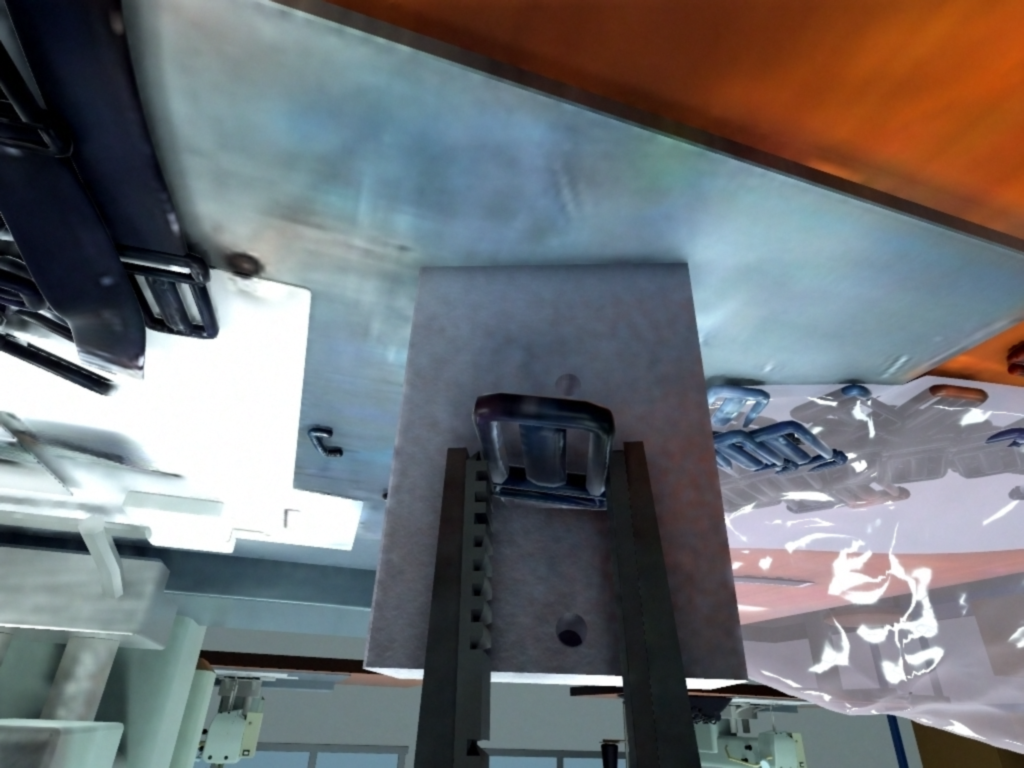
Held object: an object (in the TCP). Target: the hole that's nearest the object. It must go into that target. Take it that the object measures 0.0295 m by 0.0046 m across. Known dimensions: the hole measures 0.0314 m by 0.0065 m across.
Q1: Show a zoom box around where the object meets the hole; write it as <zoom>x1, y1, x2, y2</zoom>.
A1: <zoom>370, 340, 690, 660</zoom>
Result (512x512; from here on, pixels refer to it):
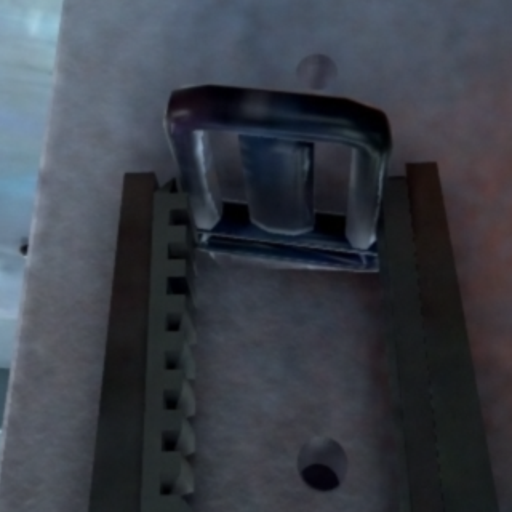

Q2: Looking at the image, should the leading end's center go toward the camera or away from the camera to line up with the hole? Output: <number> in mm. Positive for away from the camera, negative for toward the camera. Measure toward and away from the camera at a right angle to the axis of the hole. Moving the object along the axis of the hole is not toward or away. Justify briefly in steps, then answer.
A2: Leading end at (285, 251), hole at (319, 247)
Gap along the axis ≈ 3.5 mm
Pushed straight in, it lands at (285, 259)
Its miss has a component of 13.8 px toward the camera
Scale that way ≈ 6.78 px/mm
Offset = 13.8 / 6.78 = 2.0 mm
Answer: 2.0

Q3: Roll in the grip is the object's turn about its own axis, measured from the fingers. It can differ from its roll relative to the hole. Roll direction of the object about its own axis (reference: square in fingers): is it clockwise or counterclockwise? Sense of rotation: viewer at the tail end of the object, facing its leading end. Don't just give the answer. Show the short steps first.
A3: Across its leading end, its midline runs from (189, 239) to (384, 264)
Square in the fingers, that would run from (187, 254) to (384, 248)
So it's rolled about 9° clockwise
Answer: clockwise

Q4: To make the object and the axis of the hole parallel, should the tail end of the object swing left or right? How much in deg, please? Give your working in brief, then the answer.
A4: Leading end at (285, 251)
30 mm back along its center line: (279, 160)
If it were straight, that would be at (282, 163)
The difference has a component of 3.8 px left
At about 8.99 px/mm, that's 3.8 / 8.99 = 0.4 mm
Its tail end leans asin(0.4 / 30) = 1° that way, so its leading end points right
Answer: right, 1°

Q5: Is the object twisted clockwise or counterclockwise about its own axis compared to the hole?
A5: clockwise

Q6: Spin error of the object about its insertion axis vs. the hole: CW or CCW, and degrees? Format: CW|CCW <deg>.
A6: CW 7

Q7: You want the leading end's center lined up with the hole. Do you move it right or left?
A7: right

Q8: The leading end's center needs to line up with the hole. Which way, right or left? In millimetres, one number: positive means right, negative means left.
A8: 4.8

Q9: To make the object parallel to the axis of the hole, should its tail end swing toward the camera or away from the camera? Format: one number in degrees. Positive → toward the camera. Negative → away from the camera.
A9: 1

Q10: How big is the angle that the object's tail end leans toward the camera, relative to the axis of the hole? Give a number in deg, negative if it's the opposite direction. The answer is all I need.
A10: -1
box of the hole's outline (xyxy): [209, 224, 430, 270]
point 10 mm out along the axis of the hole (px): (321, 222)
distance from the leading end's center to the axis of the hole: 5.2 mm
